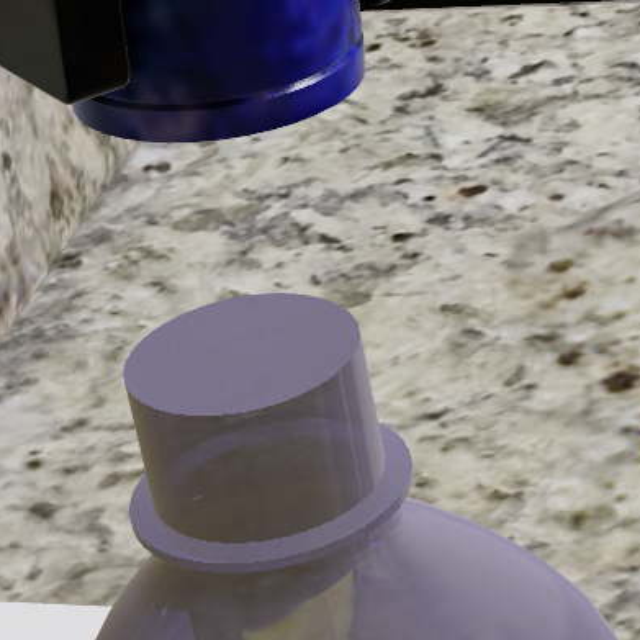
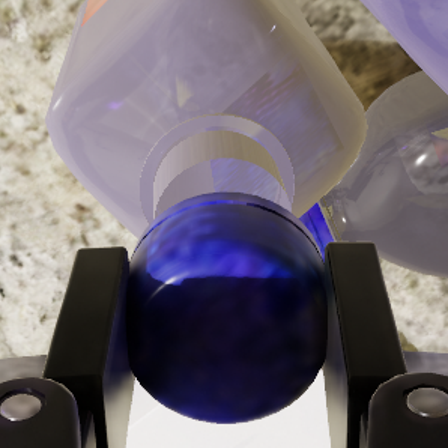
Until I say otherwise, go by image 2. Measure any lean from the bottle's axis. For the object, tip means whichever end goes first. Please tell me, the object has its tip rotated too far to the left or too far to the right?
Too far to the right.

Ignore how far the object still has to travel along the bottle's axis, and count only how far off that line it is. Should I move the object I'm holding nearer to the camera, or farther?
I should move it farther.

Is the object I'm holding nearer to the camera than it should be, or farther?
It's nearer than it should be.

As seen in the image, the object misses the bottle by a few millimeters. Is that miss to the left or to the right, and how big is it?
To the left, 1.2 mm
